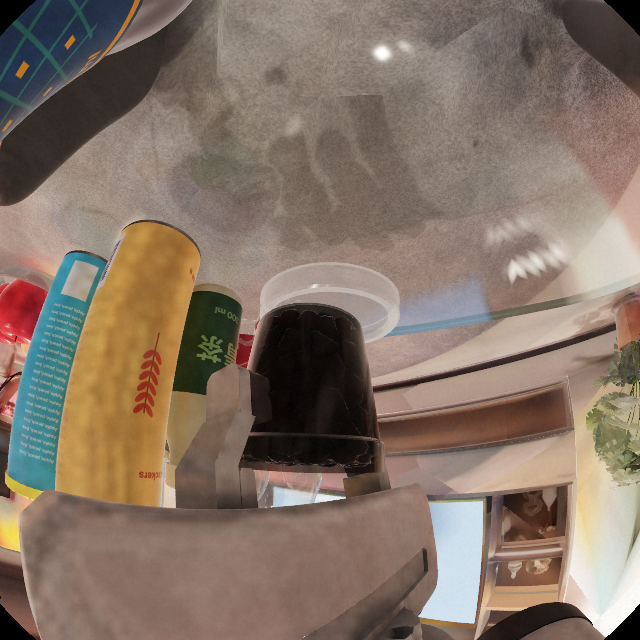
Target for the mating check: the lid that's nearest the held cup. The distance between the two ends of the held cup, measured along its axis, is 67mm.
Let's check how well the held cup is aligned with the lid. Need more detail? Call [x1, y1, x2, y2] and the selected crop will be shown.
[130, 250, 420, 540]
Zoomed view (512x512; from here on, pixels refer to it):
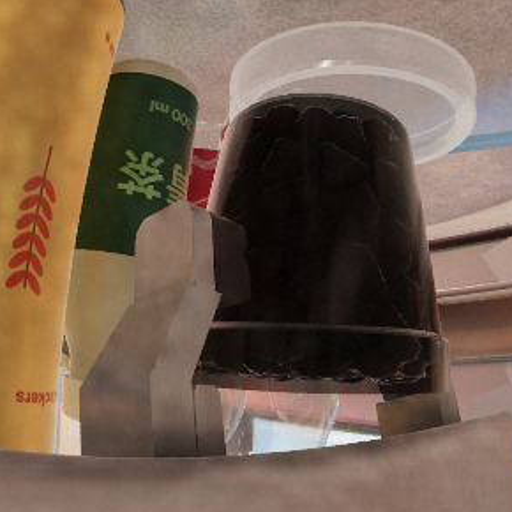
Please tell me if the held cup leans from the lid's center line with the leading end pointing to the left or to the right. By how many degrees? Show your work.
Leading end at (317, 141)
50 mm back along its center line: (311, 325)
If it were straight, that would be at (311, 326)
The difference has a component of 0.7 px to the right
At about 4.11 px/mm, that's 0.7 / 4.11 = 0.2 mm
Its tail end leans asin(0.2 / 50) = 0° that way
Answer: 0 degrees
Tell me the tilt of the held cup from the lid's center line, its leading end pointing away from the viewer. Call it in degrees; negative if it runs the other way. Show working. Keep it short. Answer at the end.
If it were straight, the held cup would be seen about 66° from end-on
It's seen about 62° from end-on
Its tail end leans 66 - 62 = 4° toward the viewer, so its leading end points away from the viewer
Answer: 4
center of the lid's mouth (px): (352, 130)
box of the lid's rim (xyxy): [246, 74, 459, 168]
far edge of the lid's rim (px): (349, 168)
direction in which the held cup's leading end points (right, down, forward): [0.02, -0.87, 0.50]
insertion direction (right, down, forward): [0.02, -0.90, 0.44]
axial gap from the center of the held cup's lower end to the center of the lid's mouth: 3.7 mm
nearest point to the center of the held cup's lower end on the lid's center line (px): (352, 142)
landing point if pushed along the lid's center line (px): (318, 129)
